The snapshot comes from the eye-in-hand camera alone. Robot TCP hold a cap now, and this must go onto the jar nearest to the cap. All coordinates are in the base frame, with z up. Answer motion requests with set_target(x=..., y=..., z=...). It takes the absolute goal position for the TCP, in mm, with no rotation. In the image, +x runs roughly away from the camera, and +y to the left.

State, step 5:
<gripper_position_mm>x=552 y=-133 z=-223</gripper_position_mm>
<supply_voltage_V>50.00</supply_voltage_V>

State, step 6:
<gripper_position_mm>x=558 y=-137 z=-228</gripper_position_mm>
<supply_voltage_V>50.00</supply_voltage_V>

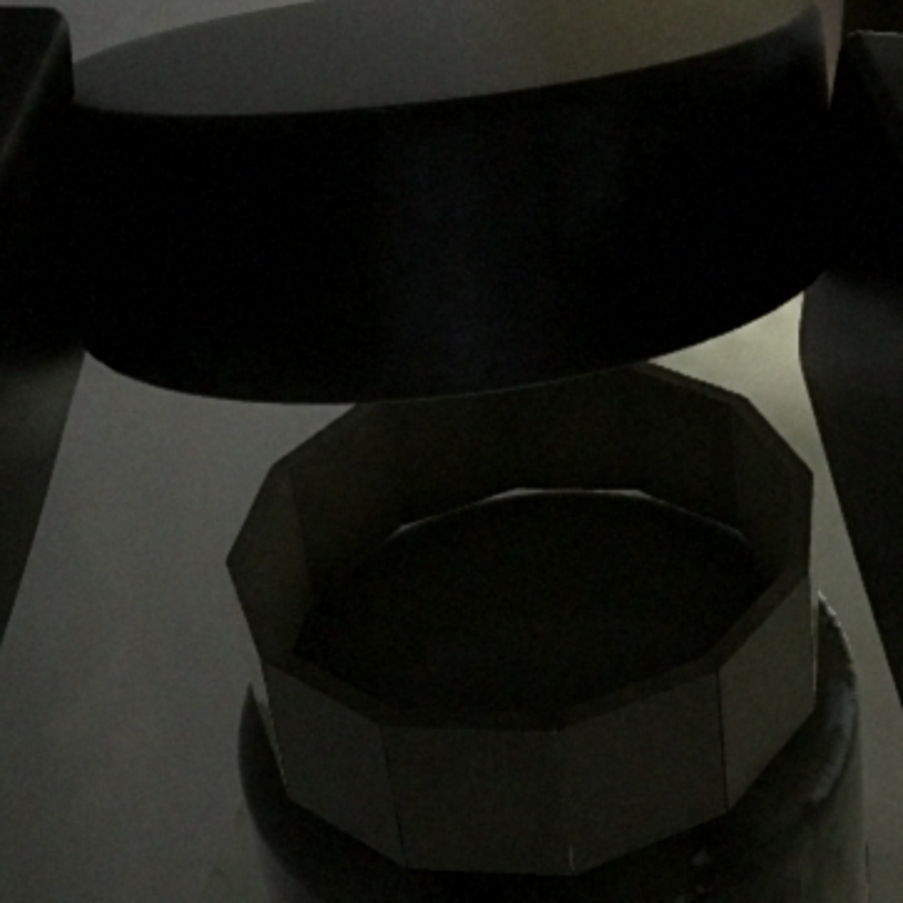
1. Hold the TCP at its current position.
set_target(x=558, y=-137, z=-228)

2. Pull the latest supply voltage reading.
50.00 V
